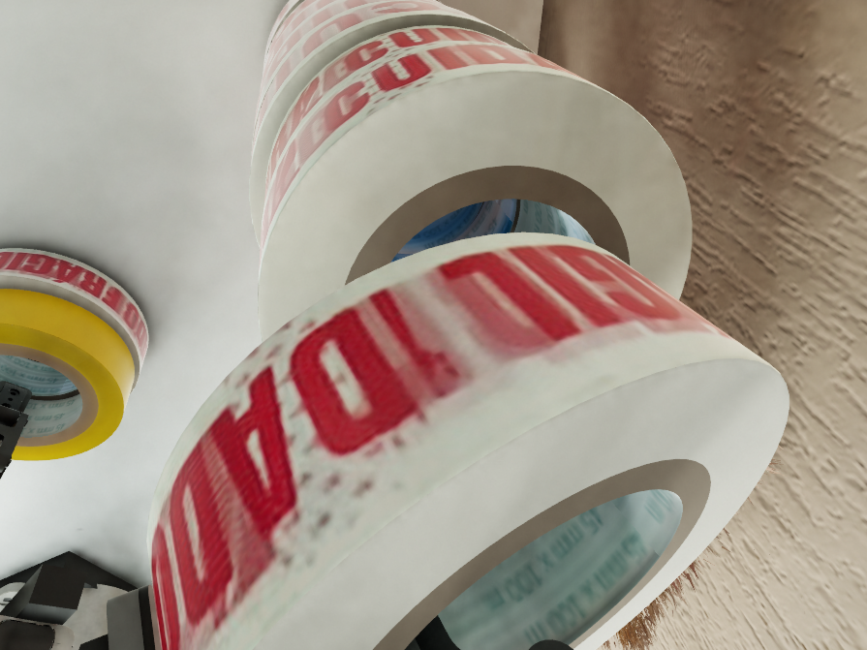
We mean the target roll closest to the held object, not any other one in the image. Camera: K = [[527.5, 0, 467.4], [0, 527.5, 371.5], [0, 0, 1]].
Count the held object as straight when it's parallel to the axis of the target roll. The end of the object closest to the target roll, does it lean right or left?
It leans left.

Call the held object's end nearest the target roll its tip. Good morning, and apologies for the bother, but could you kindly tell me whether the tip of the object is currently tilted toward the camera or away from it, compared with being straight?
Toward

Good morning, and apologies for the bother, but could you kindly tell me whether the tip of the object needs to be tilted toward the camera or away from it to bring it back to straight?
Away

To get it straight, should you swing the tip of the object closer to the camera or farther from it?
farther

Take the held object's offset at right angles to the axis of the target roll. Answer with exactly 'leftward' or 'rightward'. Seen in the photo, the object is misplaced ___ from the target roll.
leftward

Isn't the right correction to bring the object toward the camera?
Yes

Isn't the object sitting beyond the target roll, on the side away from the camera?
Yes
